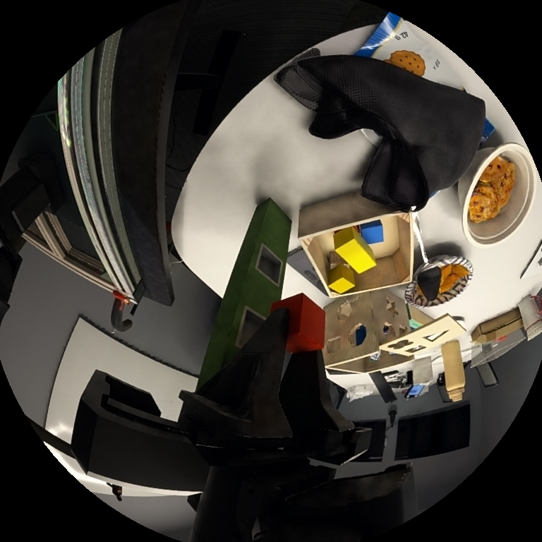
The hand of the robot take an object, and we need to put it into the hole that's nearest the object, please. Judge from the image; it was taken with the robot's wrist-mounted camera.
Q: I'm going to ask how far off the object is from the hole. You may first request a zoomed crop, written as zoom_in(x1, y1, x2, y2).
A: zoom_in(200, 270, 340, 410)
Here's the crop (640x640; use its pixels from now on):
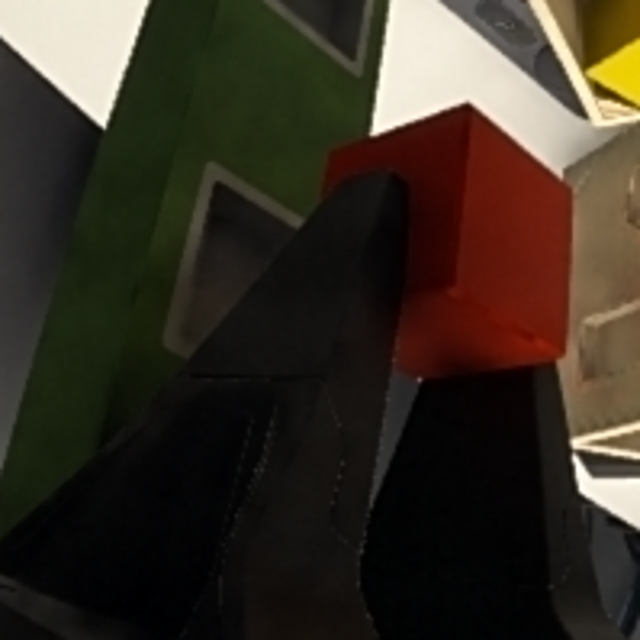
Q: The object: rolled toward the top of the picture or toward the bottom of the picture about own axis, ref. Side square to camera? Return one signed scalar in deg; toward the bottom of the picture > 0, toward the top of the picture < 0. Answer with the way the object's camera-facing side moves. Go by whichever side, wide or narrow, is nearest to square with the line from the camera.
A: -32
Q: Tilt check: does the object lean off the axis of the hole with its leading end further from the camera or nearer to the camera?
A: Further
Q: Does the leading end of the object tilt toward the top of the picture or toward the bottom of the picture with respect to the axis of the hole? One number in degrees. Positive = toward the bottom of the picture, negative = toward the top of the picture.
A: 2
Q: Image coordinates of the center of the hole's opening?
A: [257, 287]
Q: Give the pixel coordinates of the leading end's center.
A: [373, 268]
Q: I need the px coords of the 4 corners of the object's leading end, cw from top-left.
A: [326, 147], [438, 225], [418, 382], [291, 320]
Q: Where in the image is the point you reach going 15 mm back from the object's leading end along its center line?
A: [451, 250]
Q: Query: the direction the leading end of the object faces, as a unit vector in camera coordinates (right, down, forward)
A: [-0.71, 0.35, 0.61]
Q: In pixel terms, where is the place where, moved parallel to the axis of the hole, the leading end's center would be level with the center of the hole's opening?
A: [250, 289]
